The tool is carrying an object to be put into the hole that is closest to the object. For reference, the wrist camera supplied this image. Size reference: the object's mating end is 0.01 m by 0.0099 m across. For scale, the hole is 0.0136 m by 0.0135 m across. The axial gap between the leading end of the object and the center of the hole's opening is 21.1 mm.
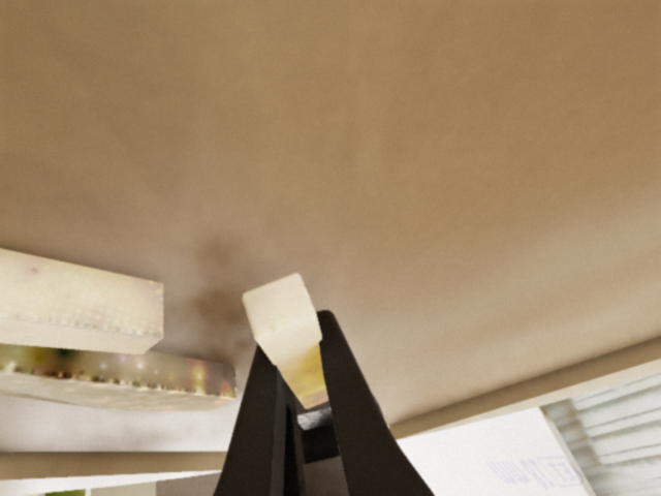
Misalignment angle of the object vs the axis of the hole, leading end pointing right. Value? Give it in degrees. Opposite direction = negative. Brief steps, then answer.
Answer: Leading end at (316, 386)
30 mm back along its center line: (296, 341)
If it were straight, that would be at (298, 348)
The difference has a component of 2.8 px left
At about 4.94 px/mm, that's 2.8 / 4.94 = 0.6 mm
Its rear end leans asin(0.6 / 30) = 1° that way, so its leading end points right
Final answer: 1
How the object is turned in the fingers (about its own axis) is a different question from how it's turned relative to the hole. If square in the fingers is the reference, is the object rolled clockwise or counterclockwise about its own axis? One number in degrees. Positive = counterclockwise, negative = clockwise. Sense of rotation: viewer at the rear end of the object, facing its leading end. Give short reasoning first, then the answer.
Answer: Across its leading end, its midline runs from (300, 393) to (331, 380)
Square in the fingers, that would run from (299, 390) to (332, 383)
So it's rolled about 12° counterclockwise
Final answer: 12
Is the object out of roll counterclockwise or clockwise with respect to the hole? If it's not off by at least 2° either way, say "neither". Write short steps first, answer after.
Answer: Across its leading end, its midline runs from (300, 393) to (331, 380)
Matched to the hole, that would run from (299, 390) to (332, 383)
So it's rolled about 12° counterclockwise
Final answer: counterclockwise
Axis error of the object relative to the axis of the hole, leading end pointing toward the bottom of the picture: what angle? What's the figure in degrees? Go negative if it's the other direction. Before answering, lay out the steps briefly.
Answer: Leading end at (316, 386)
30 mm back along its center line: (296, 341)
If it were straight, that would be at (298, 348)
The difference has a component of 7.6 px toward the top of the picture
At about 4.83 px/mm, that's 7.6 / 4.83 = 1.6 mm
Its rear end leans asin(1.6 / 30) = 3° that way, so its leading end points toward the bottom of the picture
Final answer: 3
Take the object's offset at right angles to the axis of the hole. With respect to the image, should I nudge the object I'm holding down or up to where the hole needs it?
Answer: down
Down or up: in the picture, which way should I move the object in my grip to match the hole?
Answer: down
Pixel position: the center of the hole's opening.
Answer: (314, 435)
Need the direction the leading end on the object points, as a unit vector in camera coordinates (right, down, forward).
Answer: [0.11, 0.56, 0.82]
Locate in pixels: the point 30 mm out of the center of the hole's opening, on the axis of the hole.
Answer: (299, 415)
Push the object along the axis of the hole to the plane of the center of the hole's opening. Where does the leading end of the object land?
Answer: (324, 404)
